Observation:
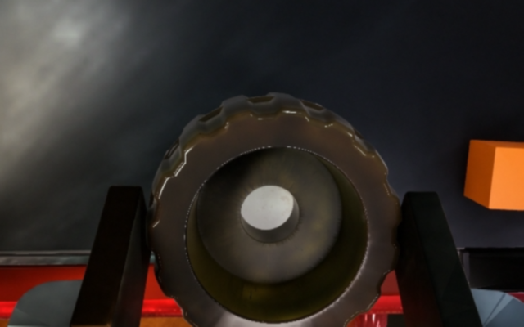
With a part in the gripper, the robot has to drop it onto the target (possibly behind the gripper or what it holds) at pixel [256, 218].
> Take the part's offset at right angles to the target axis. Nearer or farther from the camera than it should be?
nearer
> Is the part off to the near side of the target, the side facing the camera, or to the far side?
near
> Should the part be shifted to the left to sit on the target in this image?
Yes
